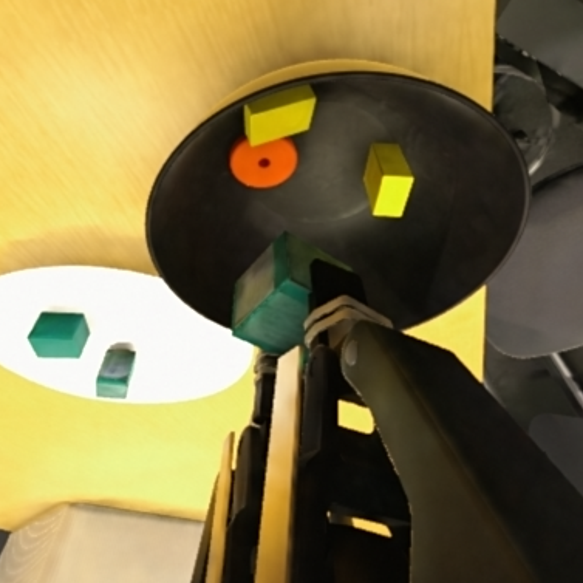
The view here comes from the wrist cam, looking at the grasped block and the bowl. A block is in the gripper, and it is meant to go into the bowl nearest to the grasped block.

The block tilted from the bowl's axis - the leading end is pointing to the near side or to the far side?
far side

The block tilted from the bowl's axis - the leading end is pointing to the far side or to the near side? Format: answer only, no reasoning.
far side

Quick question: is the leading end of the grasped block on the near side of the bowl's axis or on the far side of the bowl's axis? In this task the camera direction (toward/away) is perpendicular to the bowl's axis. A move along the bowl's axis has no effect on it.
far side

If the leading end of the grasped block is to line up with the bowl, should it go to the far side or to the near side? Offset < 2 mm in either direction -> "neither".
near side

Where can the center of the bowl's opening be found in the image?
(336, 248)

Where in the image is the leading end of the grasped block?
(293, 275)

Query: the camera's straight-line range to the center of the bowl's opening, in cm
17.0 cm

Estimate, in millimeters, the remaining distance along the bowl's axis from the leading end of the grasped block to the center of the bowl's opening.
9.2 mm

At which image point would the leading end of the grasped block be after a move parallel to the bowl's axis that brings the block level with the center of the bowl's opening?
(292, 258)

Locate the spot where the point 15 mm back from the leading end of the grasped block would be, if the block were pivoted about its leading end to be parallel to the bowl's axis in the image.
(295, 305)

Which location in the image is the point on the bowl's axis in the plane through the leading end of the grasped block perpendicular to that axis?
(340, 265)
